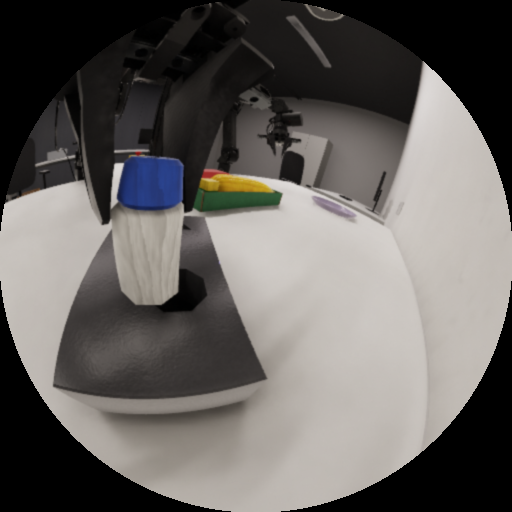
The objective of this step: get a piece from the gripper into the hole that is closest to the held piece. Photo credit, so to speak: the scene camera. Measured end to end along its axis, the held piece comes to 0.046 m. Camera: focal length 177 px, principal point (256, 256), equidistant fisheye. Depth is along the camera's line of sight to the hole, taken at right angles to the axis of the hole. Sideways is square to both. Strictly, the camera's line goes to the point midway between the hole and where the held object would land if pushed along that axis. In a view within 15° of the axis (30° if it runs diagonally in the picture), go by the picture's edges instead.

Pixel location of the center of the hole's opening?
(175, 287)

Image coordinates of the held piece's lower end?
(150, 286)

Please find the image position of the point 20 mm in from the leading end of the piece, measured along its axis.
(148, 239)

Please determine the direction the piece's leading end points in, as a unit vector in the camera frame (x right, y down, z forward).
[-0.28, 0.84, 0.46]

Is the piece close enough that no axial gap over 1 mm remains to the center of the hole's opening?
no

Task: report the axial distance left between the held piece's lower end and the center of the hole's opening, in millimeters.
8.6

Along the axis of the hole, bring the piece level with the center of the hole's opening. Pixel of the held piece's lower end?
(153, 301)

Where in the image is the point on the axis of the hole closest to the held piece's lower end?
(175, 273)

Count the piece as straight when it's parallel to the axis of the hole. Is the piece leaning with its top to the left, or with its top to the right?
Top to the right

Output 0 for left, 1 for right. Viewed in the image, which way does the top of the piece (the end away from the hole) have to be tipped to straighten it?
0

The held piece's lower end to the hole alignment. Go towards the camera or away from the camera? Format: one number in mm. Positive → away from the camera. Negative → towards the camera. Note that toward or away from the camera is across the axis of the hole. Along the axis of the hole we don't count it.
6.9
